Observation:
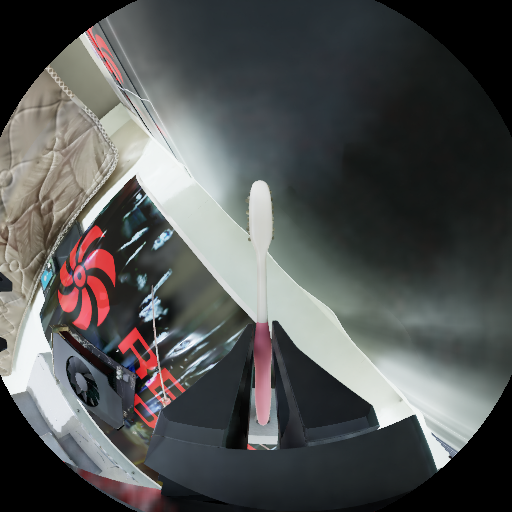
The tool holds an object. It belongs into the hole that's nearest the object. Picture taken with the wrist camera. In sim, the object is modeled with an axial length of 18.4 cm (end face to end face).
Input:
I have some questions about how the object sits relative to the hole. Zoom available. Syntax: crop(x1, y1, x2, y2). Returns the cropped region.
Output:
crop(220, 360, 320, 460)
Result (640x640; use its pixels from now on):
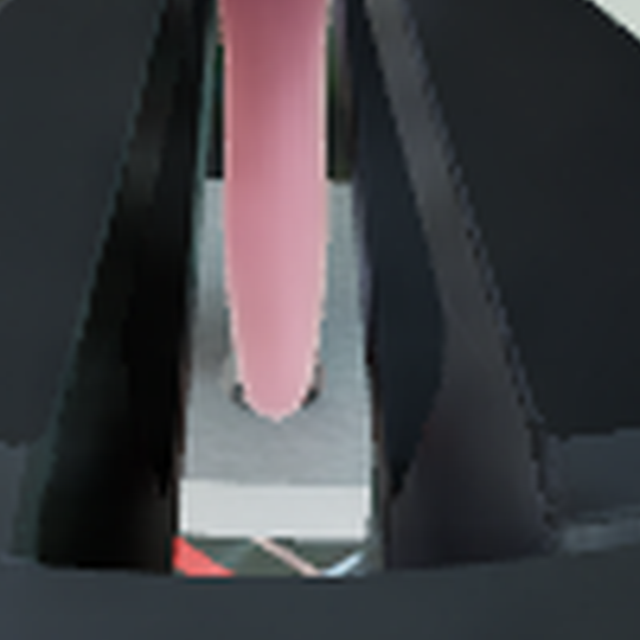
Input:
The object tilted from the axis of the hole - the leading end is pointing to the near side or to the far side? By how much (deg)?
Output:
3 deg to the near side
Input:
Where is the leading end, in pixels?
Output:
(275, 411)
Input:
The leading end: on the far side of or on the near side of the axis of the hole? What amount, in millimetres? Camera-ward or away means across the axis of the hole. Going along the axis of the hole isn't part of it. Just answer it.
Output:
7 mm to the near side
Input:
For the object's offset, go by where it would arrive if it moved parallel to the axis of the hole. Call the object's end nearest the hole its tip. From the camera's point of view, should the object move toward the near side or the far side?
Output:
Toward the far side.
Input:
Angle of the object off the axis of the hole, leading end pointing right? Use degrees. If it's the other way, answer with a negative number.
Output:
0
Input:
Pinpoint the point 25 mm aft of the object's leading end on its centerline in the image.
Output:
(275, 318)
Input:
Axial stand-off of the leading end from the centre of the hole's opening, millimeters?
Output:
1 mm
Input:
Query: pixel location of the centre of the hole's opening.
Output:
(273, 375)
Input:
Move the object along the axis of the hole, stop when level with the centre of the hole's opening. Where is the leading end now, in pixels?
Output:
(275, 415)
